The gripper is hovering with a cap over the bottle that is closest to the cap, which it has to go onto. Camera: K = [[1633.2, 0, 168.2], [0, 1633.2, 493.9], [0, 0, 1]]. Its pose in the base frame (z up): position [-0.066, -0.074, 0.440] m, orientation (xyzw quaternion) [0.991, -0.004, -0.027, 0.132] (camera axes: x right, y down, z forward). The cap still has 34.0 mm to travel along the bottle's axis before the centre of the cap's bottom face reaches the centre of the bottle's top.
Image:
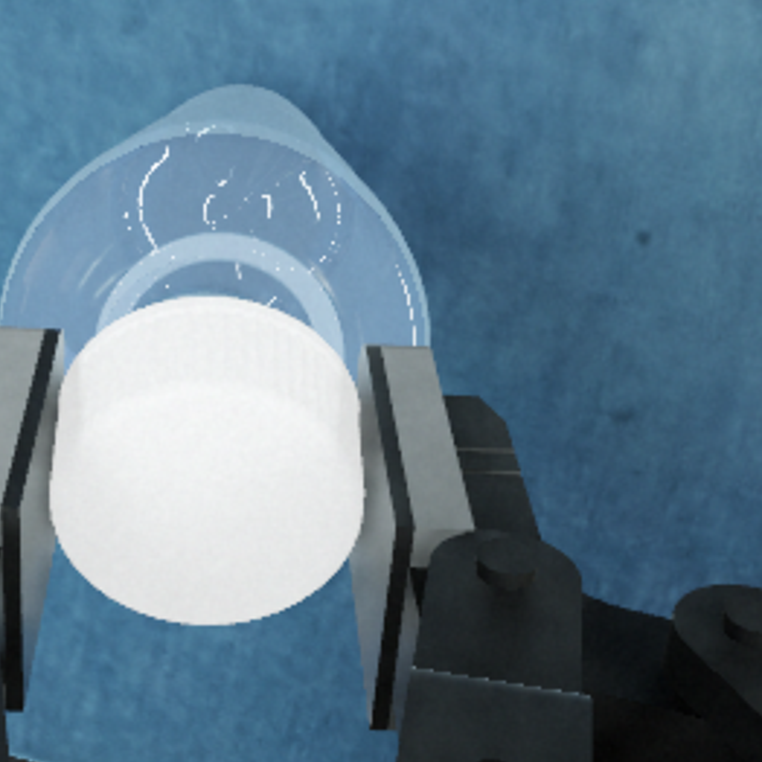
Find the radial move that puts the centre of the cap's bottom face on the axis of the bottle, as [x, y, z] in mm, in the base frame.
[0.3, 0.5, 0.0]
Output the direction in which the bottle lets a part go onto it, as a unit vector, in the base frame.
[0.00, 0.00, -1.00]
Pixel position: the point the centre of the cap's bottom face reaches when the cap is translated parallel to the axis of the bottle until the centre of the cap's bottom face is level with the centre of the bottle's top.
[216, 364]
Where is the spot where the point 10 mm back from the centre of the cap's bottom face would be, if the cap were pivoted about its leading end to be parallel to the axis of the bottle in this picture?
[205, 447]
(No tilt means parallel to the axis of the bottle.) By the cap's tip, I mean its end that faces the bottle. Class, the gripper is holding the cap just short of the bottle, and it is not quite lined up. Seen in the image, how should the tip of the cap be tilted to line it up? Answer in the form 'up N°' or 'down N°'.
down 24°
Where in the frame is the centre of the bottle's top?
[218, 361]
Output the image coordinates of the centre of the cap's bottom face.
[208, 425]
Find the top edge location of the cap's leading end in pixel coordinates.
[208, 295]
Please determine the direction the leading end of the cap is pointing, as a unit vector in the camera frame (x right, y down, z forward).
[0.03, -0.63, 0.78]
